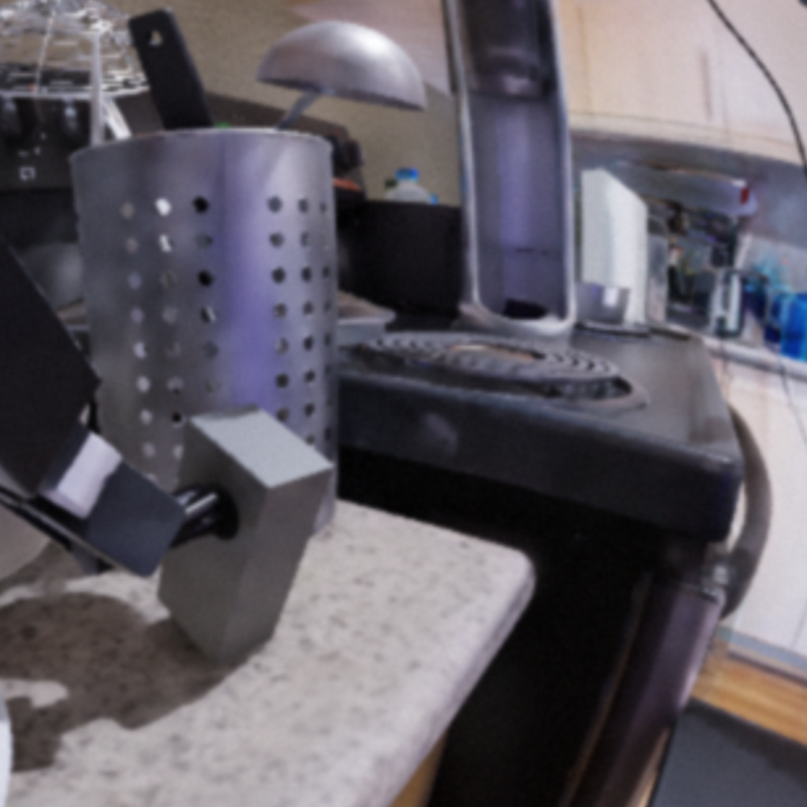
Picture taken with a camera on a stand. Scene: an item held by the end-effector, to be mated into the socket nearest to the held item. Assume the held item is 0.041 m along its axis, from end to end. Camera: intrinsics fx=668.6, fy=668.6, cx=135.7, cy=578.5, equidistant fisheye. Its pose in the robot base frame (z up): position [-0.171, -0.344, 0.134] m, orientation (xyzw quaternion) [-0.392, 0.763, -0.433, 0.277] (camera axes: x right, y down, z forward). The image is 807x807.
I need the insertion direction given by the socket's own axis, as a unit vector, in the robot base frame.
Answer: [0.00, -1.00, 0.00]

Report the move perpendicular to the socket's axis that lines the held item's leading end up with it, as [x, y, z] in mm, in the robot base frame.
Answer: [-0.4, 0.0, -2.2]

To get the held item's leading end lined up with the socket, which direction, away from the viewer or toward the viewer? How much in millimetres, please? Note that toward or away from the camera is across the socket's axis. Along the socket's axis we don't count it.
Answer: 0.6 mm away

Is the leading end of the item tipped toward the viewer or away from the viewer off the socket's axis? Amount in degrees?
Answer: 0°
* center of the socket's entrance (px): (218, 511)
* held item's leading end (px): (205, 508)
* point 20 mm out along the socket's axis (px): (162, 530)
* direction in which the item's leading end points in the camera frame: [0.84, -0.32, 0.44]
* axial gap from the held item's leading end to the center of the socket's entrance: 4.3 mm
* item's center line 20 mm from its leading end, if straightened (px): (148, 527)
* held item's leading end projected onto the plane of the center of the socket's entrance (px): (217, 504)
